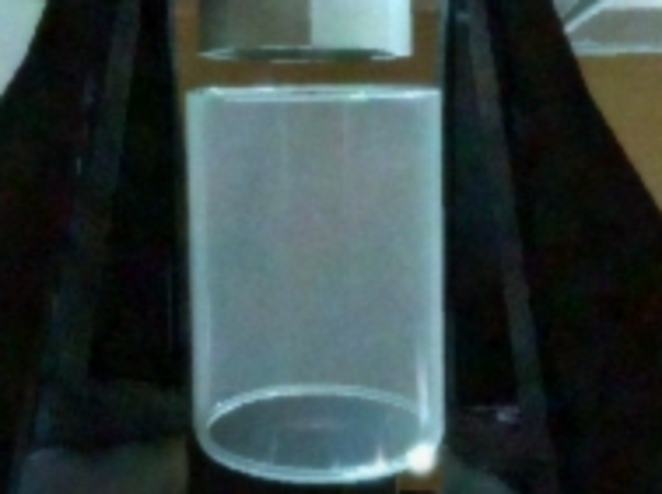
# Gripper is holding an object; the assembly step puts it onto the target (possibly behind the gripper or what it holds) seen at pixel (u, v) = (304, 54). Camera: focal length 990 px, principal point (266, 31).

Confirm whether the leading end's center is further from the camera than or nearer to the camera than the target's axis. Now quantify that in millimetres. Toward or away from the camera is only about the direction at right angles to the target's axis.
Hard to tell from this view: probably between 4 mm nearer and 19 mm further. I'd look again from closer, or from another side.
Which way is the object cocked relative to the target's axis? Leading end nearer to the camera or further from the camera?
nearer
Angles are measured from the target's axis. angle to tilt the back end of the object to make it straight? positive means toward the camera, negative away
+4°
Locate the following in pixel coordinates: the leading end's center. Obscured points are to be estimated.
(312, 88)
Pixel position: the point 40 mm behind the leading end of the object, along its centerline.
(318, 418)
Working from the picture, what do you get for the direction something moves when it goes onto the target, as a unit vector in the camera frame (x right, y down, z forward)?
[0.00, -1.00, 0.10]
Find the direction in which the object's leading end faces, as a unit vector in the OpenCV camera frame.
[-0.02, -1.00, 0.03]
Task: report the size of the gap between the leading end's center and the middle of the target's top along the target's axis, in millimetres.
4 mm
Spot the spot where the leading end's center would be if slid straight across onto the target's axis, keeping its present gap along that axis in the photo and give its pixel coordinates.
(304, 88)
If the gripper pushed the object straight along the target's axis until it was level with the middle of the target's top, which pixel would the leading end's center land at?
(312, 55)
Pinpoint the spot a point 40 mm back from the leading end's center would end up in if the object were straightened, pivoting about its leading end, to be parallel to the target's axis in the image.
(314, 426)
